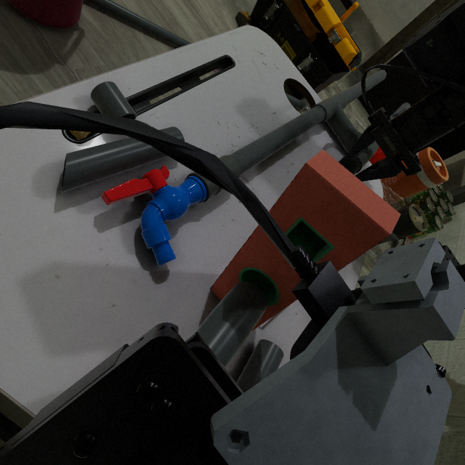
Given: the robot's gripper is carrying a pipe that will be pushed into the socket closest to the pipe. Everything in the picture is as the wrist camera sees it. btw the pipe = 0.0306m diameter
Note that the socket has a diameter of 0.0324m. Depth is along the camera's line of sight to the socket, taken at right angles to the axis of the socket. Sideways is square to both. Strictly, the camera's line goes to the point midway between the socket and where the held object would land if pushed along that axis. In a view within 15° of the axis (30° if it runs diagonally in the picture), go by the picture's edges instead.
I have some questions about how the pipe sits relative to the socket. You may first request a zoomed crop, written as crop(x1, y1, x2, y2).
crop(170, 240, 300, 370)
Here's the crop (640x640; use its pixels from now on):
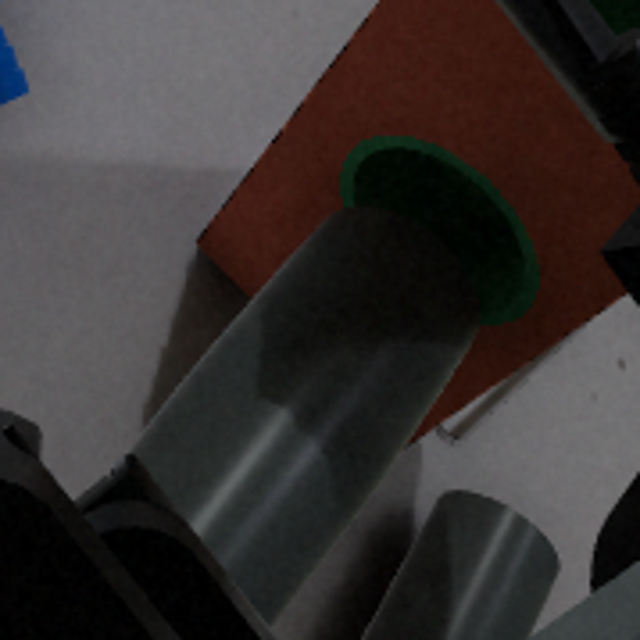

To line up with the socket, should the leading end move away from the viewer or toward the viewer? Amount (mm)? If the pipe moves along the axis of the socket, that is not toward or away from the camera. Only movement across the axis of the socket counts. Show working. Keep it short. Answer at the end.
Leading end at [396, 282], socket at [435, 232]
Gap along the axis ≈ 8.3 mm
Pushed straight in, it lands at [424, 250]
Its miss has a component of 21.3 px away from the viewer
Scale that way ≈ 3.63 px/mm
Offset = 21.3 / 3.63 = 5.9 mm
Answer: Toward, 5.9 mm

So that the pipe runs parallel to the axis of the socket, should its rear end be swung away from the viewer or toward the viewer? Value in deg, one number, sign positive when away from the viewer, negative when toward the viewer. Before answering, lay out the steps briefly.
If it were straight, the pipe would be seen about 56° from end-on
It's seen about 51° from end-on
Its rear end leans 56 - 51 = 5° toward the viewer, so its leading end points away from the viewer
Answer: +5

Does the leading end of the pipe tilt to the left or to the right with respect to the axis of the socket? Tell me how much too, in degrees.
Left, 3 degrees

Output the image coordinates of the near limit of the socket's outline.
[477, 184]

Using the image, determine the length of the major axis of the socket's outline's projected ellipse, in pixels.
207 px

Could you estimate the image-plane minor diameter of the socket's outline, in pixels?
120 px

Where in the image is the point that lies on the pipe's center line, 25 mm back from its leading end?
[314, 388]

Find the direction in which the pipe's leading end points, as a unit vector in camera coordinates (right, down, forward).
[0.52, -0.46, 0.72]

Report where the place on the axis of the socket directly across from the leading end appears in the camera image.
[407, 264]

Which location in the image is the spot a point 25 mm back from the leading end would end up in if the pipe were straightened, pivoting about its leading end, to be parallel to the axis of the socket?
[302, 389]

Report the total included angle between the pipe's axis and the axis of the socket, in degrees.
6 degrees
